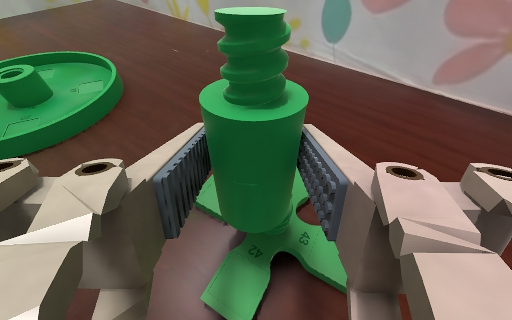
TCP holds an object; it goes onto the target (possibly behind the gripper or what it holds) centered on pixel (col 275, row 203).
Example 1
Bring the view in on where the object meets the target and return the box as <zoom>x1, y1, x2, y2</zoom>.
<zoom>120, 50, 340, 270</zoom>
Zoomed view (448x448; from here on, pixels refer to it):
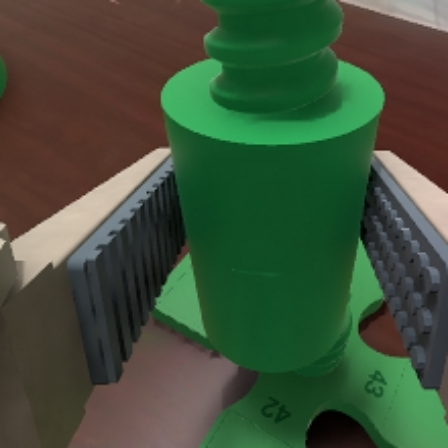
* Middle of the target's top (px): (316, 312)
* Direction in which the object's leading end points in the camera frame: [0.00, 0.75, 0.66]
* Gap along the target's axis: 12 mm

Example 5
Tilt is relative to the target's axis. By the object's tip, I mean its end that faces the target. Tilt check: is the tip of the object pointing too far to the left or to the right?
right

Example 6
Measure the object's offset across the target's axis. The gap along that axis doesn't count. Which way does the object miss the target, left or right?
left
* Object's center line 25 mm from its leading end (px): (273, 246)
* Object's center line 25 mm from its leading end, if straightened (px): (274, 257)

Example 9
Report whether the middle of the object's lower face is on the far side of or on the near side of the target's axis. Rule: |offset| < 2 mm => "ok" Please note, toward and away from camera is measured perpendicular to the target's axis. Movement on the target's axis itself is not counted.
Near side

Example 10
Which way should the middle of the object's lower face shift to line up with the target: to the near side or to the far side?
Far side
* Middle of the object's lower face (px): (273, 307)

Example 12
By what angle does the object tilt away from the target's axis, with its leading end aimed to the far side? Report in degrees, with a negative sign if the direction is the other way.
-8
